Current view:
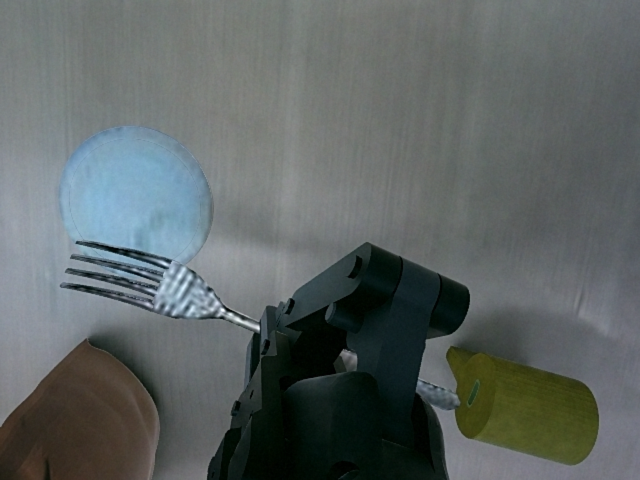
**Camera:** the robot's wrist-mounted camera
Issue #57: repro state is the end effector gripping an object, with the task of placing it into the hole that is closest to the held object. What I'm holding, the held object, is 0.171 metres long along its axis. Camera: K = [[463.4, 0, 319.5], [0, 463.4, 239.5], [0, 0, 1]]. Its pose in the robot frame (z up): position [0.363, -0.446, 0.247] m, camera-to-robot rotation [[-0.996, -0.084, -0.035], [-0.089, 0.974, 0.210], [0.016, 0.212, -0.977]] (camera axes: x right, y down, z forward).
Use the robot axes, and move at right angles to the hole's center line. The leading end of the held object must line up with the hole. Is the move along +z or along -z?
-z

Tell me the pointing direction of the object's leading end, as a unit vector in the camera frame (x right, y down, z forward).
[0.90, 0.40, 0.18]

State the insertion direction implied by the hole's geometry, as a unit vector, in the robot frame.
[-0.98, 0.21, 0.00]

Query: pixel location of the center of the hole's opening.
(473, 394)

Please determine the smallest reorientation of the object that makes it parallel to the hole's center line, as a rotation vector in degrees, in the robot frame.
[1, 4, 8]

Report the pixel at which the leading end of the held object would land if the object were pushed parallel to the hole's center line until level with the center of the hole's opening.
(477, 410)

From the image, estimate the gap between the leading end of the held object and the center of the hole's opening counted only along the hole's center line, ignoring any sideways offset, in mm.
9 mm

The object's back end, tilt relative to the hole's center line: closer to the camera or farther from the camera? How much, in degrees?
Closer, 7.3°

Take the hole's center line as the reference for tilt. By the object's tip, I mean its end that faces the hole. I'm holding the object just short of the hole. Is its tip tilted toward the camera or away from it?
Away from the camera.

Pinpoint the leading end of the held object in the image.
(458, 404)

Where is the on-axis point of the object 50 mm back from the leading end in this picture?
(359, 366)

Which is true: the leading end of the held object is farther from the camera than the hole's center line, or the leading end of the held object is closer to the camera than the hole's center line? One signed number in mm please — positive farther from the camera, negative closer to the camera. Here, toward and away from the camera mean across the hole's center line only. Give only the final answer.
-7

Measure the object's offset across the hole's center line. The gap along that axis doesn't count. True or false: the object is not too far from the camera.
True
